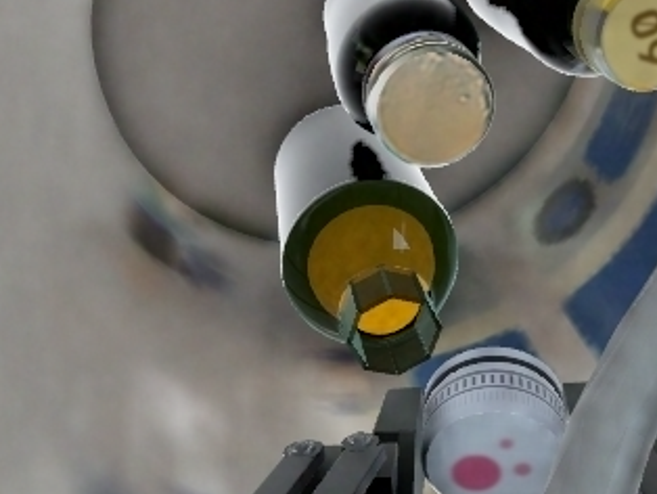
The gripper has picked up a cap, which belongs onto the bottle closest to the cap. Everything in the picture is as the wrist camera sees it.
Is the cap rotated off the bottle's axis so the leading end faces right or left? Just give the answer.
right
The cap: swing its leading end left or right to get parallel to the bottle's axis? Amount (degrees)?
left, 15°
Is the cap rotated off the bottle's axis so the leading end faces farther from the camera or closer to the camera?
farther
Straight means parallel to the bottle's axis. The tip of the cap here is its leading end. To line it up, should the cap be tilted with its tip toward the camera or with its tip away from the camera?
Tilt it 3° with its tip toward the camera.
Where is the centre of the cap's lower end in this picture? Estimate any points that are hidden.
(493, 403)
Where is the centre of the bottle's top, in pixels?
(395, 335)
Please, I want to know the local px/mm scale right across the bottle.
4.1
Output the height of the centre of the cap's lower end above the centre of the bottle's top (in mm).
34.6 mm
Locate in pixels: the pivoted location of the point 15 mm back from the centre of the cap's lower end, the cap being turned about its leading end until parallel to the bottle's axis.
(514, 450)
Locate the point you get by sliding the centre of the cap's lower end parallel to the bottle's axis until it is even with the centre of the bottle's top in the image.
(454, 318)
